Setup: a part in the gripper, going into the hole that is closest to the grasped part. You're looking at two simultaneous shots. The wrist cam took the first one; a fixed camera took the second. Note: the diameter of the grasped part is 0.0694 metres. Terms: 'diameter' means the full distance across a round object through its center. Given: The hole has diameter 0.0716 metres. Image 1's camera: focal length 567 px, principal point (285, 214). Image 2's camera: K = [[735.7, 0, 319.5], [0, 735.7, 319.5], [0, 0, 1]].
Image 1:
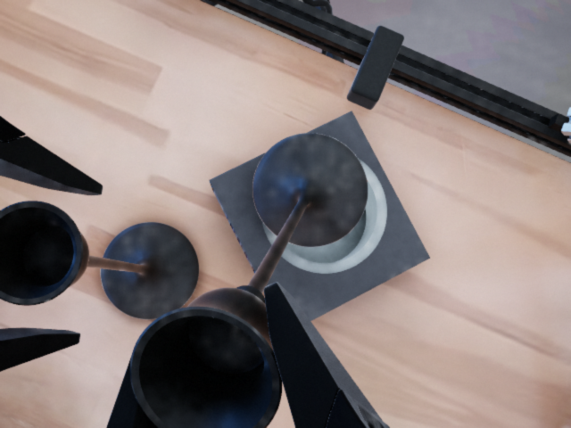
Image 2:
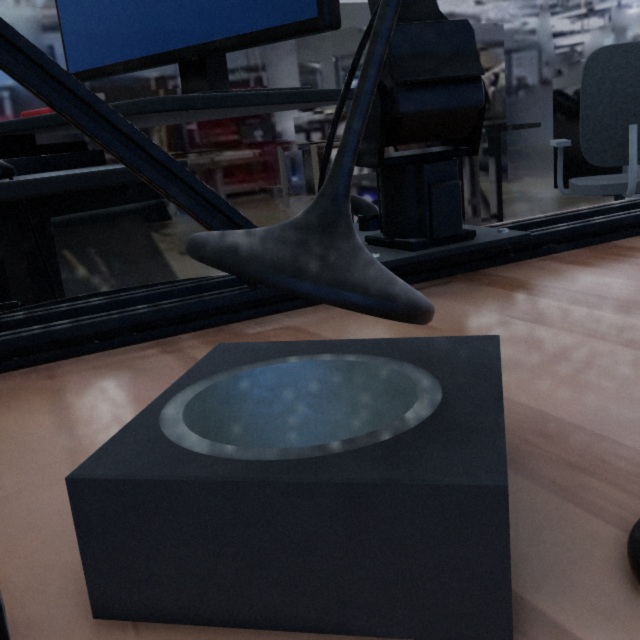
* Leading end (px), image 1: (310, 190)
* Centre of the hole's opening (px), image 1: (324, 209)
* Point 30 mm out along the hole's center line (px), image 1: (330, 203)
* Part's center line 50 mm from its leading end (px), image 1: (300, 207)
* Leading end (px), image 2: (308, 287)
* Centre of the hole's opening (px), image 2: (300, 397)
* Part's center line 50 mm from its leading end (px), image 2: (360, 106)
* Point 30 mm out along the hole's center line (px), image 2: (290, 301)
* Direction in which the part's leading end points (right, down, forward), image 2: [-0.28, 0.95, 0.12]
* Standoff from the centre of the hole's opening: 37 mm
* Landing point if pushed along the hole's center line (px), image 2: (321, 413)
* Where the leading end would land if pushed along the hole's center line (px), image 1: (303, 199)
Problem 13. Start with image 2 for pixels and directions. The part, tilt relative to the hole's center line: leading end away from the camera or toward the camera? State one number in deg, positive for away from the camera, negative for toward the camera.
-7
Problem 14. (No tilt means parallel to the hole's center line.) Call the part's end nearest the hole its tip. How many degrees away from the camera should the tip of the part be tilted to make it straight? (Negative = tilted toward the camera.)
7°
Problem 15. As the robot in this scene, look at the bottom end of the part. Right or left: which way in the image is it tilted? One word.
left
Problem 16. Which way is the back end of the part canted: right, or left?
It's canted right.
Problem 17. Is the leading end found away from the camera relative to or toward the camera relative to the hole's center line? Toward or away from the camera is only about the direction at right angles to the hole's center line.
Toward
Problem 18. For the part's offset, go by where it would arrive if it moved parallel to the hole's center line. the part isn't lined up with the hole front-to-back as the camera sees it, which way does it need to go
back, away from the camera
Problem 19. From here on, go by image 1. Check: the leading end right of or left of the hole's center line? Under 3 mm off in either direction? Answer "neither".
Left
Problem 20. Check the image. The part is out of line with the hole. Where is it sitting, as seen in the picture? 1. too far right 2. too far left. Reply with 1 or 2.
2
